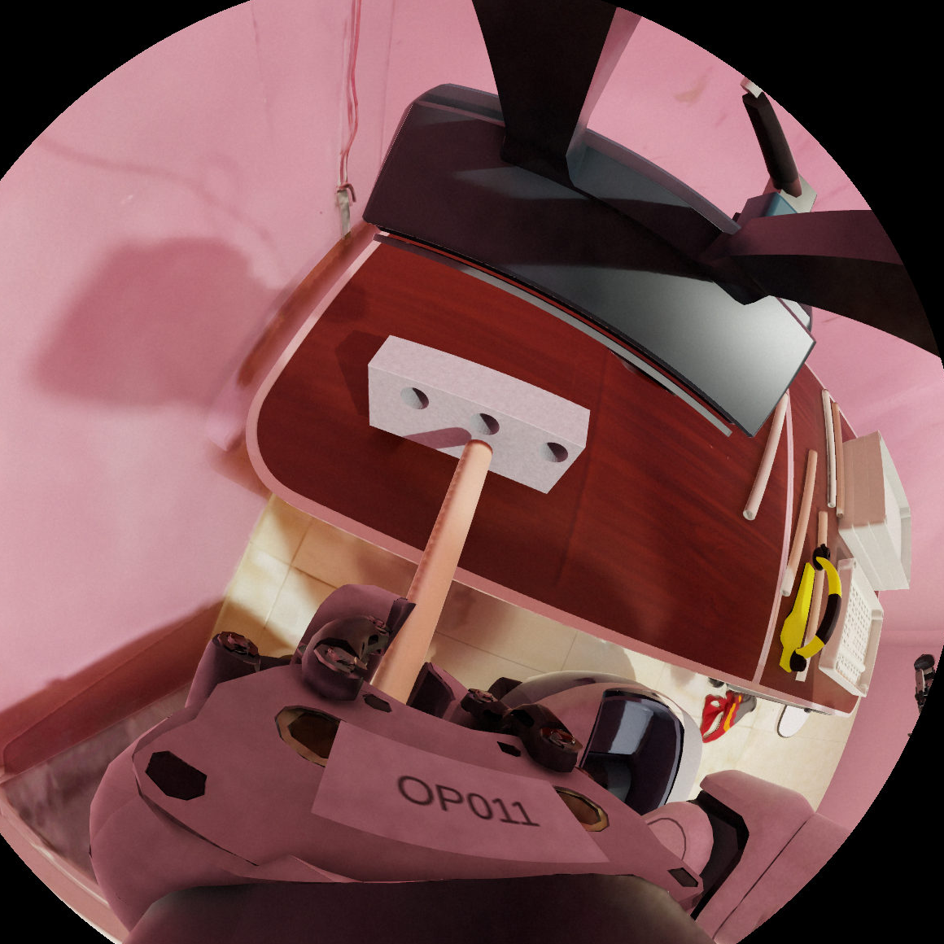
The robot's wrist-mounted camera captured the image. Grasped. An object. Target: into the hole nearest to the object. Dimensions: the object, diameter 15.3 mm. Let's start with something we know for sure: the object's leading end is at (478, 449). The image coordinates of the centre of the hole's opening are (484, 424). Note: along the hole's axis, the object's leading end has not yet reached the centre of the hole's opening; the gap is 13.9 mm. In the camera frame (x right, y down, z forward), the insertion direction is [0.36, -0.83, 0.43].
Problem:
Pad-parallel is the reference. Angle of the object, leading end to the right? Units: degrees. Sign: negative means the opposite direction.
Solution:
-1
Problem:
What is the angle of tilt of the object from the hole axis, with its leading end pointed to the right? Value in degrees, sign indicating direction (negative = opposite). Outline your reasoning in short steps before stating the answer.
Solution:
Leading end at (478, 449)
50 mm back along its center line: (451, 527)
If it were straight, that would be at (447, 531)
The difference has a component of 2.0 px to the right
At about 2.18 px/mm, that's 2.0 / 2.18 = 0.9 mm
Its tail end leans asin(0.9 / 50) = 1° that way, so its leading end points to the left
=> -1
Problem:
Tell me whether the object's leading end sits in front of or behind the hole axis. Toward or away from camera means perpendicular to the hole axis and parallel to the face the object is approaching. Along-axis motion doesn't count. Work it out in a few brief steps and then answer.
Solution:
Leading end at (478, 449), hole at (484, 424)
Gap along the axis ≈ 13.9 mm
Pushed straight in, it lands at (485, 431)
Its miss has a component of 5.7 px away from the viewer
Scale that way ≈ 1.17 px/mm
Offset = 5.7 / 1.17 = 4.9 mm
=> behind
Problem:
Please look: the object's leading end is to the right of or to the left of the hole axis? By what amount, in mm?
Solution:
2.0 mm right
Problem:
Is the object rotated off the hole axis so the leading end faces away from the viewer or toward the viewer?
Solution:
away
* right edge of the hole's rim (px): (499, 430)
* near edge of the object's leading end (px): (482, 440)
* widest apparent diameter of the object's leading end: 29 px
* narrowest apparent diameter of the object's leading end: 19 px
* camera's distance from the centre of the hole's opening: 20.2 cm
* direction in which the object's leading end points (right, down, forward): [0.33, -0.79, 0.52]
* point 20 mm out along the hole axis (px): (473, 452)
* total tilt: 6°
